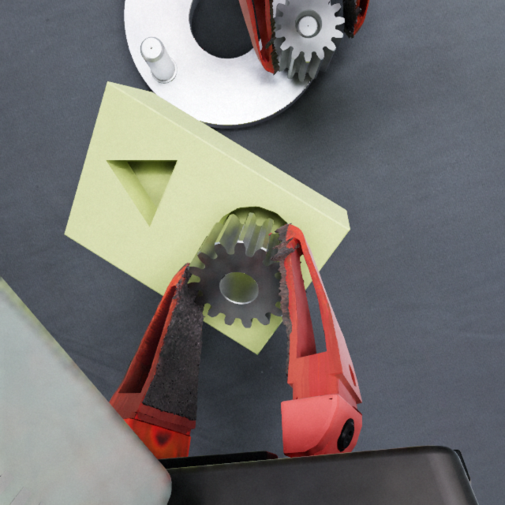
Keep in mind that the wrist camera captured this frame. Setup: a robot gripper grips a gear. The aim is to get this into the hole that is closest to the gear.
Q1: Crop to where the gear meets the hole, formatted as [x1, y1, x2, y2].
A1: [160, 170, 310, 320]
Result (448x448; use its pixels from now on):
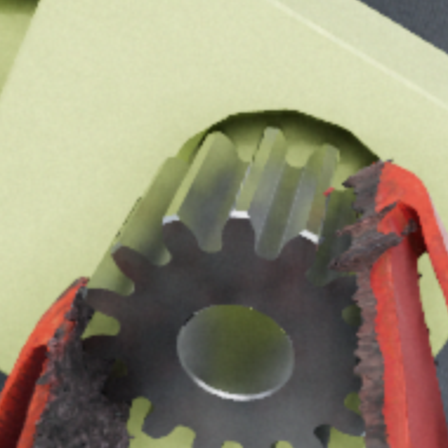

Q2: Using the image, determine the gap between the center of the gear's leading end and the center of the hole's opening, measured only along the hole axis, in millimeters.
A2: 7 mm

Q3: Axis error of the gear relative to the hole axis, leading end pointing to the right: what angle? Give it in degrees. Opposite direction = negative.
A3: -4

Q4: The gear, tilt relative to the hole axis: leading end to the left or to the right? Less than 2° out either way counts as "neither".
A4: left

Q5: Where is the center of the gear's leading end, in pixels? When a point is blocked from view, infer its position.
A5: (267, 253)

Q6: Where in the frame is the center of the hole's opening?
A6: (279, 242)

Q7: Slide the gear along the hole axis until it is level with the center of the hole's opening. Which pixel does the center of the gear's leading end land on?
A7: (277, 239)

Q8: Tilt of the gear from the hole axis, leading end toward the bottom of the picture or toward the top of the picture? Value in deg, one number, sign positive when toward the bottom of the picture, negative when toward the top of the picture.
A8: -11

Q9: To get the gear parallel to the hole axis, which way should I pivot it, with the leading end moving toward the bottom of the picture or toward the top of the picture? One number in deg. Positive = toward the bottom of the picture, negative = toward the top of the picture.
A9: +11

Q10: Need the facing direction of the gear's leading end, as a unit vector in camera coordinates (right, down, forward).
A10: [0.16, -0.52, 0.84]

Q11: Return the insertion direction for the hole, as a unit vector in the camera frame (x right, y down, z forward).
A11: [0.23, -0.34, 0.91]

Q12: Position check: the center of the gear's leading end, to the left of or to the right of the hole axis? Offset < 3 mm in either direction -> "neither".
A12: neither

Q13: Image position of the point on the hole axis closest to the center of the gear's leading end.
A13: (269, 256)

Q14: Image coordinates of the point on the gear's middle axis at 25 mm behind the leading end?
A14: (235, 352)
